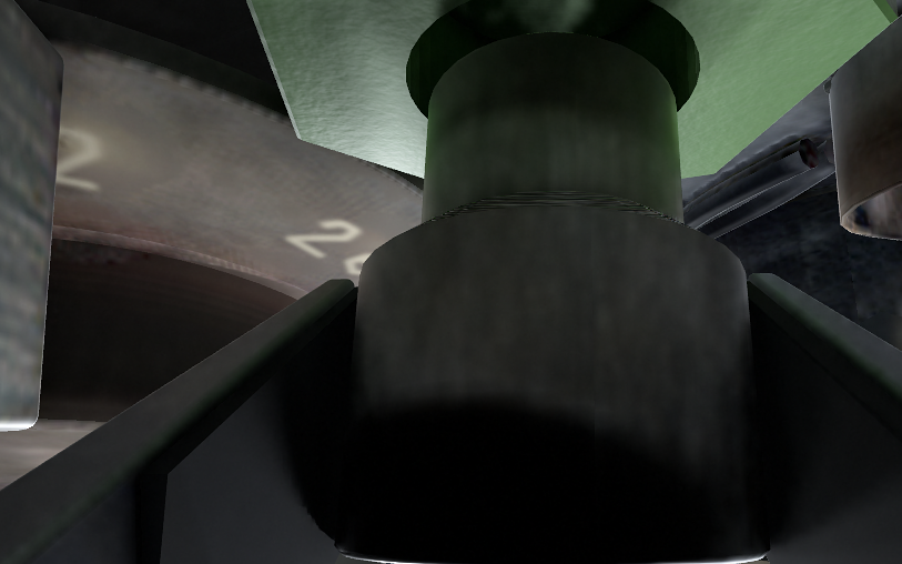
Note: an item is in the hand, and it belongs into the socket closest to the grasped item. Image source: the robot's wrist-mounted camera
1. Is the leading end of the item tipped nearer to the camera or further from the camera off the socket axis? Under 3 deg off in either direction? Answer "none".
Further

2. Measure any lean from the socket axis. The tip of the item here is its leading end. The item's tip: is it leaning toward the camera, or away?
away

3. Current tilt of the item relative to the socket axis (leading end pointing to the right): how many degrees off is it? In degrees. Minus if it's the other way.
1

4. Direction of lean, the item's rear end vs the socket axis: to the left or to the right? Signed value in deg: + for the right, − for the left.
-1

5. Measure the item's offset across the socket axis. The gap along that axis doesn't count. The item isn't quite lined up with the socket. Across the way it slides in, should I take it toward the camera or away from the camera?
toward

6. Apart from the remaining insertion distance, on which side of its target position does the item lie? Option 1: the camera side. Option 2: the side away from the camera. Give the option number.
2
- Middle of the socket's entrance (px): (552, 90)
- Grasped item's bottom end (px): (552, 123)
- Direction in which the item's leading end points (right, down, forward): [0.01, -0.97, 0.26]
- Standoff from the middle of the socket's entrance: 3 mm
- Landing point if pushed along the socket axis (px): (551, 107)
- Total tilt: 8 deg
